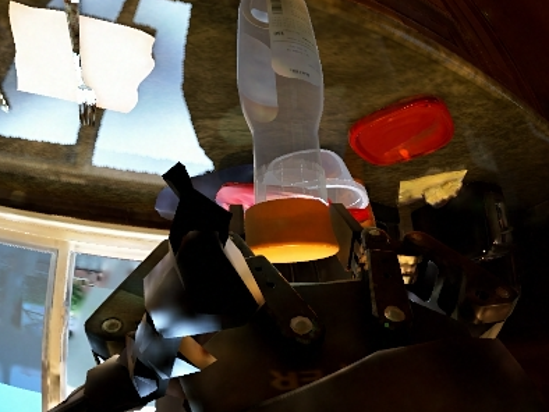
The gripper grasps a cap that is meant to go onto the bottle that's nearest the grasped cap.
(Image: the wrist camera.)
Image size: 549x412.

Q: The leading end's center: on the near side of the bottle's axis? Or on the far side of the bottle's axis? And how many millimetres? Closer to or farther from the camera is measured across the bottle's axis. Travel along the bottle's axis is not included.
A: Unclear from this view: somewhere between 10 mm to the near side and 1 mm to the far side. I'd look again from closer, or from another side.
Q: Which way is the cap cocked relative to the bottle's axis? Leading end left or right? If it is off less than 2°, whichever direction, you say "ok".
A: ok
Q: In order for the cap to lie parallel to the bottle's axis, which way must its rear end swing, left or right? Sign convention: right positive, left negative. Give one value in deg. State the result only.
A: -1
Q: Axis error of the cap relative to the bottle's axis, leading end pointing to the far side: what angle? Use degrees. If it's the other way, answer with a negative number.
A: 0
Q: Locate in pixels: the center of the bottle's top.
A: (291, 208)
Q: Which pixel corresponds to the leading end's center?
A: (286, 212)
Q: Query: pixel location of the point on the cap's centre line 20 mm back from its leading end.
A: (288, 248)
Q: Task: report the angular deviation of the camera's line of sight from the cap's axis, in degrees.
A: 73°
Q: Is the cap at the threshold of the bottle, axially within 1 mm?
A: no
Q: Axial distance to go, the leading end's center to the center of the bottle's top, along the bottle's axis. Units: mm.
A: 3 mm
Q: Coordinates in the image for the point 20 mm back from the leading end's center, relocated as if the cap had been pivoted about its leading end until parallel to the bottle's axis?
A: (288, 248)
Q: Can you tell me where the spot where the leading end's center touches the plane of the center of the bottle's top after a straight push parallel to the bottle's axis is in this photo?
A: (286, 207)
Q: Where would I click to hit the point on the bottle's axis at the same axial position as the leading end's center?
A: (291, 213)
